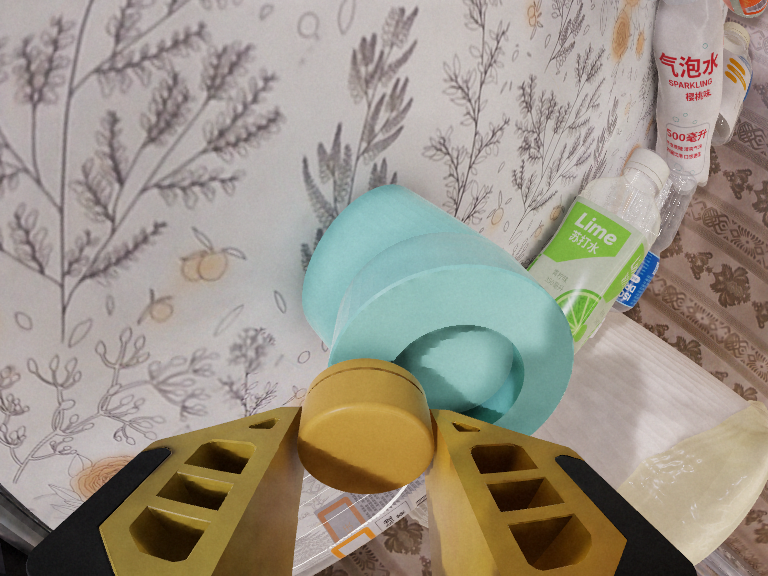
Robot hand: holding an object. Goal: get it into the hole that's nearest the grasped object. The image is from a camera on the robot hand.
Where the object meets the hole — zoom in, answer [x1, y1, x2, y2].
[200, 126, 650, 576]
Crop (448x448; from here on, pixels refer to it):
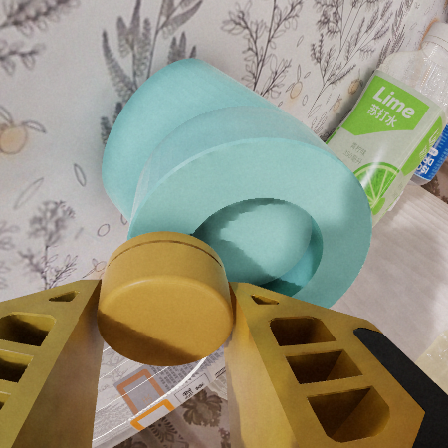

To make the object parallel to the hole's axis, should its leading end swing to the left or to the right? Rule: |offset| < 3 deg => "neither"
neither

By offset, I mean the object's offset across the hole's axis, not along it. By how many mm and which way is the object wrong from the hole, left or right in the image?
22.7 mm left

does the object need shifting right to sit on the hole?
yes

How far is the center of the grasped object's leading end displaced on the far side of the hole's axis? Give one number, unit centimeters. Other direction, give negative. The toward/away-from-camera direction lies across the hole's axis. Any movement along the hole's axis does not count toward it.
0.02
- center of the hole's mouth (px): [255, 260]
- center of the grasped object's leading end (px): [164, 280]
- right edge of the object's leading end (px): [225, 272]
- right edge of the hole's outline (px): [322, 249]
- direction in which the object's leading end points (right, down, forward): [-0.04, -0.40, 0.92]
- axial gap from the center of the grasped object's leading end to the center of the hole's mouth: 0.31 cm
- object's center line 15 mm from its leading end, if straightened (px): [163, 324]
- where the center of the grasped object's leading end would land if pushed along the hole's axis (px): [165, 272]
